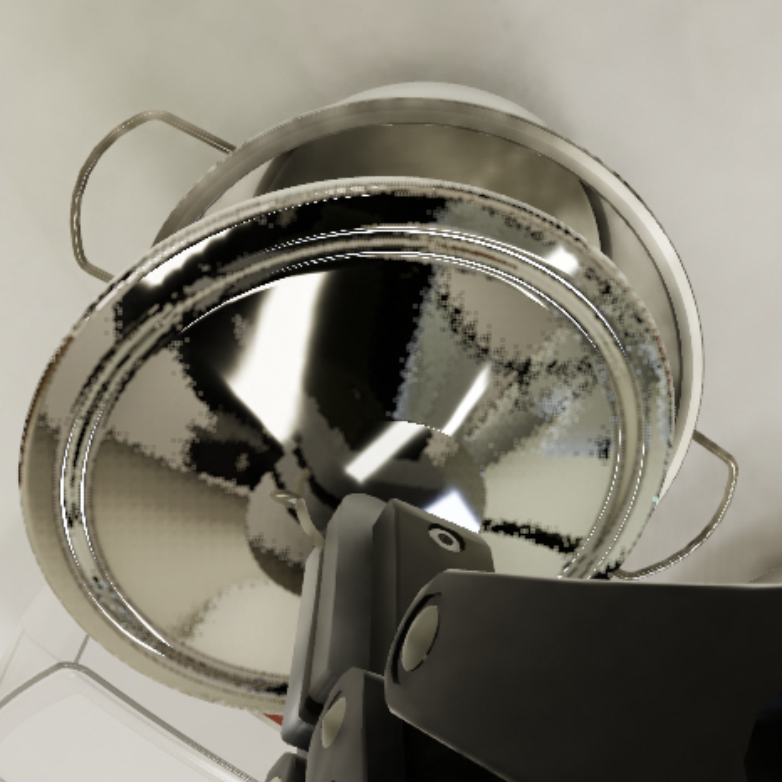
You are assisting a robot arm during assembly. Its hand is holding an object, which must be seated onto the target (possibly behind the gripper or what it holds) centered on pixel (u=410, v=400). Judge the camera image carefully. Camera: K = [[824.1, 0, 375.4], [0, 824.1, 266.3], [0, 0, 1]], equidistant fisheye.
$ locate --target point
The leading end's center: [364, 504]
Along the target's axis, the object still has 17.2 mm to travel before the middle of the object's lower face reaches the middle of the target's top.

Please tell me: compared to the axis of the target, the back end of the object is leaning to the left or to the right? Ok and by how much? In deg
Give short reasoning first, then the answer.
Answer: Leading end at [364, 504]
10 mm back along its center line: [377, 549]
If it were straight, that would be at [356, 545]
The difference has a component of 21.2 px to the right
At about 7.2 px/mm, that's 21.2 / 7.2 = 2.9 mm
Its back end leans asin(2.9 / 10) = 17° that way, so its leading end points to the left
Answer: Right, 17°
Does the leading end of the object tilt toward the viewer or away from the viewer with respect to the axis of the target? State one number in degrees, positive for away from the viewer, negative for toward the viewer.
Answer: -3
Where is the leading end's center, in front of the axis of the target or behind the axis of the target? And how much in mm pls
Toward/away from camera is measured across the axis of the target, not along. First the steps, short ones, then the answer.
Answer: Leading end at [364, 504], target at [410, 400]
Gap along the axis ≈ 17.2 mm
Pushed straight on, it lands at [375, 446]
Its miss has a component of 51.7 px away from the viewer
Scale that way ≈ 5.27 px/mm
Offset = 51.7 / 5.27 = 9.8 mm
Answer: Behind, 9.8 mm
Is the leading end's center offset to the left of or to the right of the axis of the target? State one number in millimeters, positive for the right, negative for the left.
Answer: -4.5
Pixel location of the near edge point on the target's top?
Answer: [457, 97]
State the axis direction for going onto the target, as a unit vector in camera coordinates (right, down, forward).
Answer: [0.09, -0.31, 0.95]
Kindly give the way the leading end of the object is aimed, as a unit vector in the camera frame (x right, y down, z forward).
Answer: [-0.19, -0.39, 0.90]
